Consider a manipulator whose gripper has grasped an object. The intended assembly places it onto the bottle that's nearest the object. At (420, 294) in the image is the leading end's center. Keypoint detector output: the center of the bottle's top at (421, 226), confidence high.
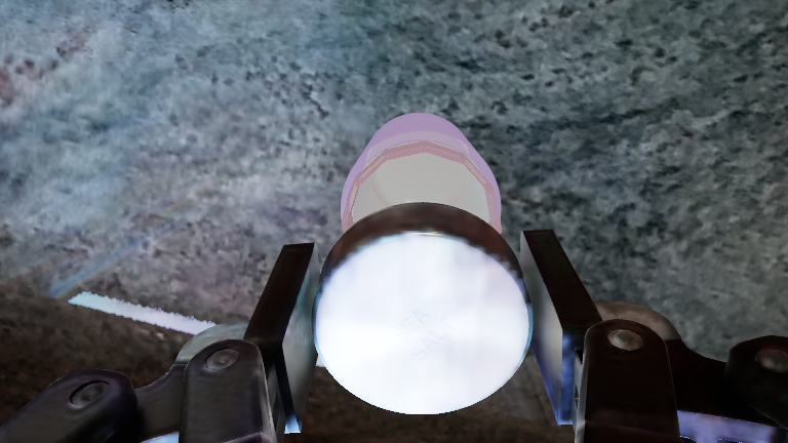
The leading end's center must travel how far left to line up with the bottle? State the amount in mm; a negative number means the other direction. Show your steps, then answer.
Leading end at (420, 294), bottle at (421, 226)
Gap along the axis ≈ 15.0 mm
Pushed straight on, it lands at (420, 271)
Its miss has a component of 2.9 px left
Scale that way ≈ 4.1 px/mm
Offset = 2.9 / 4.1 = 0.7 mm
Answer: -0.7
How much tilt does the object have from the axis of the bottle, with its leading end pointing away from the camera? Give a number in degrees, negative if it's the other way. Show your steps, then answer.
If it were straight, the object would be seen about 22° from end-on
It's seen about 32° from end-on
Its back end leans 32 - 22 = 10° away from the camera, so its leading end points towards the camera
Answer: -10
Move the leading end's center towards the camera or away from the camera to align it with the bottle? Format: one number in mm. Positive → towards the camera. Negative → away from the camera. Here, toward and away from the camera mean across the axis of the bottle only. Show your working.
Leading end at (420, 294), bottle at (421, 226)
Gap along the axis ≈ 15.0 mm
Pushed straight on, it lands at (420, 271)
Its miss has a component of 44.7 px away from the camera
Scale that way ≈ 3.92 px/mm
Offset = 44.7 / 3.92 = 11.4 mm
Answer: +11.4
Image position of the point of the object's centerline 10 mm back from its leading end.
(421, 320)
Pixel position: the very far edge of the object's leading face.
(424, 374)
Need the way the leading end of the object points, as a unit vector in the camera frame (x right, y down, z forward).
[0.03, -0.42, 0.91]
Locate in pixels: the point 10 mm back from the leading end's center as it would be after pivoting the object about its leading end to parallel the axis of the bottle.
(421, 312)
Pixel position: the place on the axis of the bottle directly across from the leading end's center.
(422, 244)
